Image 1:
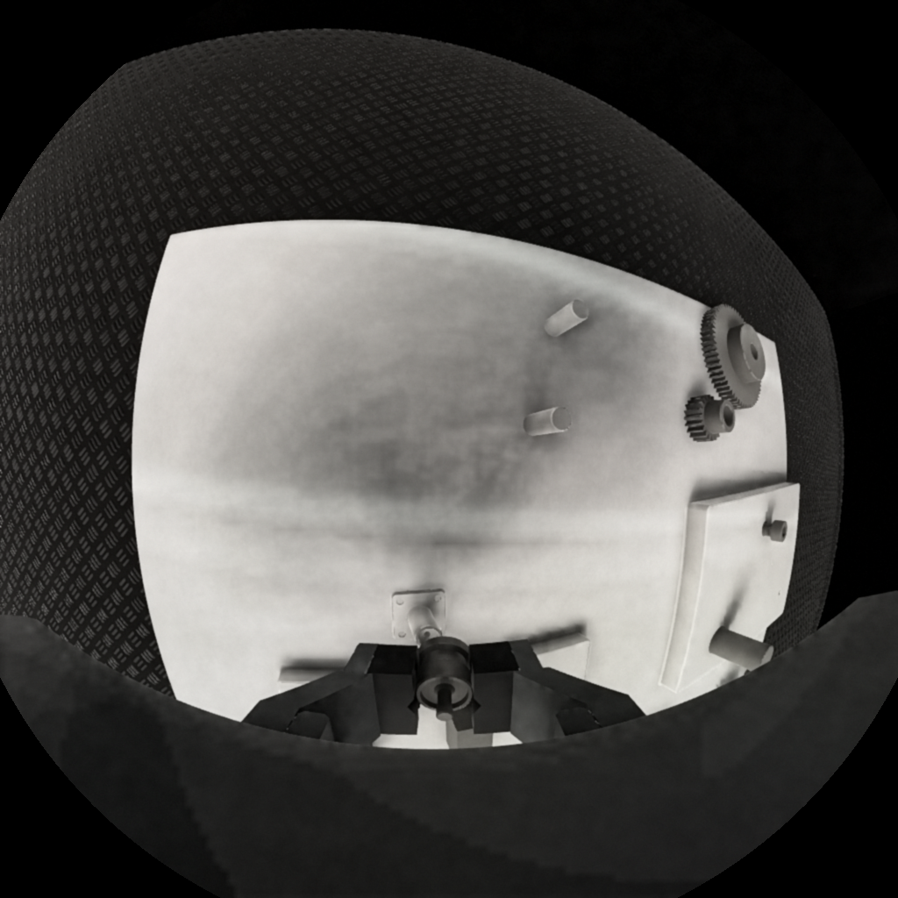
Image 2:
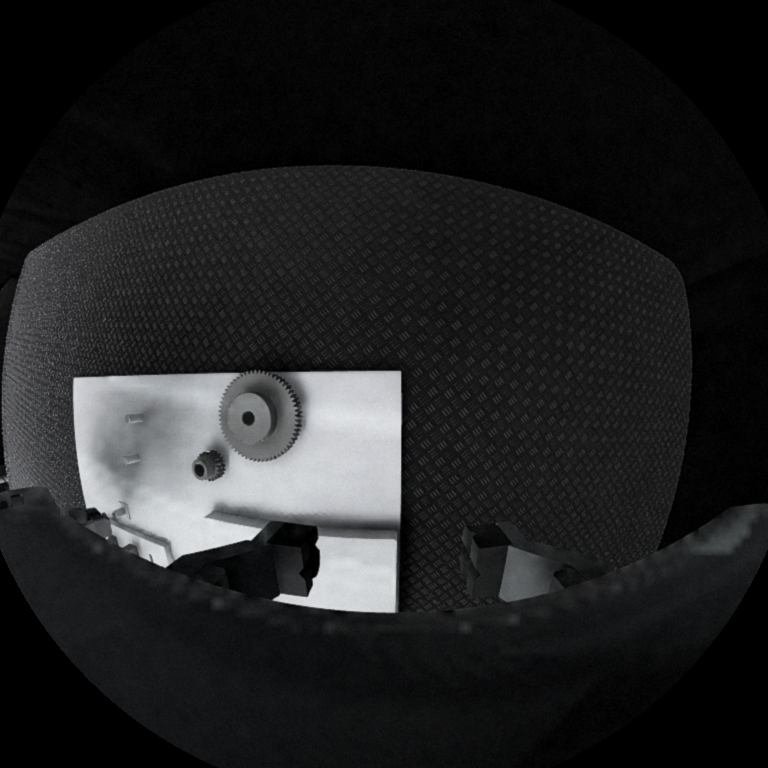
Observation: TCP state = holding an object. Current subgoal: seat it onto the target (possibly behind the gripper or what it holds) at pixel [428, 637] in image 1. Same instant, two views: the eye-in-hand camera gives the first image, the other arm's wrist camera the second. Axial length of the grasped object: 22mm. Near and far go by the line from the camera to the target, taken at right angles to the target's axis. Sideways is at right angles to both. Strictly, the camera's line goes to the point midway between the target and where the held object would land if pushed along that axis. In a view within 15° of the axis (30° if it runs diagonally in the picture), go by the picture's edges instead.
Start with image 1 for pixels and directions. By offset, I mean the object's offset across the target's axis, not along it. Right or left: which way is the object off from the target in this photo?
It's off to the right.
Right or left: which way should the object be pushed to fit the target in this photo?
It should be pushed to the left.
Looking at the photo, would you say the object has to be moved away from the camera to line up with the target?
No
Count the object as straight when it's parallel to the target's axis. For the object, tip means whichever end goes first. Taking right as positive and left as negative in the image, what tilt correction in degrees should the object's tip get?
-15°
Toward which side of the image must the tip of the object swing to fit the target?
Left
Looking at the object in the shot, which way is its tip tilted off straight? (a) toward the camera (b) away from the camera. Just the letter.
a
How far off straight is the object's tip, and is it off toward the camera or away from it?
3°, toward the camera
